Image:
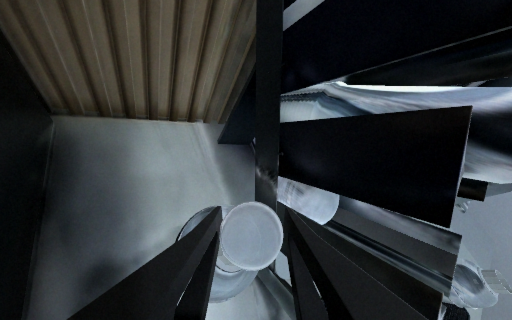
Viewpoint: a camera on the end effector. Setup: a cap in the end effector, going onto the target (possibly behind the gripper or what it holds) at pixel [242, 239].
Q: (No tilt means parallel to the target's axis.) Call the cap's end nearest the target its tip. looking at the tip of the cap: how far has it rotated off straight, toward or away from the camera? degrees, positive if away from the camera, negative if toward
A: +24°
